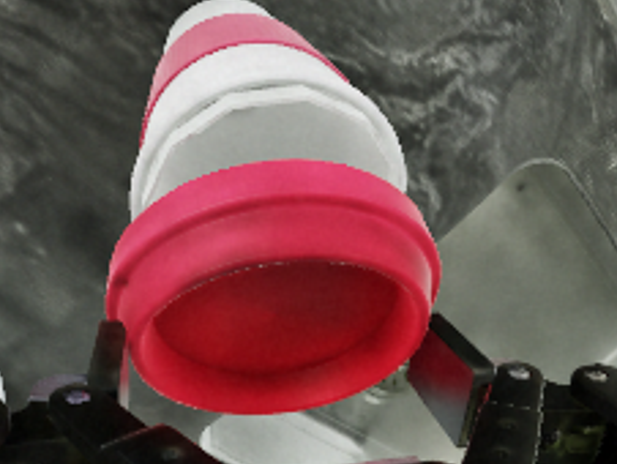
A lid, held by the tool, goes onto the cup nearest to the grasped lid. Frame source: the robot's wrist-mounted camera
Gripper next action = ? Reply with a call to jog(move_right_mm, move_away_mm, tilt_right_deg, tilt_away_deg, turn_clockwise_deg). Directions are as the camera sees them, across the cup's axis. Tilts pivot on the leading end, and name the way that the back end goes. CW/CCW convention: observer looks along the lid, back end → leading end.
jog(6.0, -4.4, 5, -13, 0)
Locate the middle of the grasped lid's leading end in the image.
(272, 281)
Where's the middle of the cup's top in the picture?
(277, 221)
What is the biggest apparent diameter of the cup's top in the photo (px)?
261
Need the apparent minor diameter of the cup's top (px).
217
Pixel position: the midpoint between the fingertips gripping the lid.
(270, 333)
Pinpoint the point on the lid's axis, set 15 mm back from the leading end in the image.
(278, 325)
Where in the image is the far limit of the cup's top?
(301, 315)
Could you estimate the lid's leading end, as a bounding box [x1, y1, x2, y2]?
[109, 158, 428, 362]
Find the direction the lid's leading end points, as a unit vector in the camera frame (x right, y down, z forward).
[-0.03, -0.67, 0.74]
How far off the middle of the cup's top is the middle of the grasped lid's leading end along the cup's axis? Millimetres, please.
22 mm
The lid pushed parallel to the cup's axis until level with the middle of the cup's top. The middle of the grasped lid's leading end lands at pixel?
(261, 238)
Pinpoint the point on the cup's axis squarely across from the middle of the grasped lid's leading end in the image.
(290, 263)
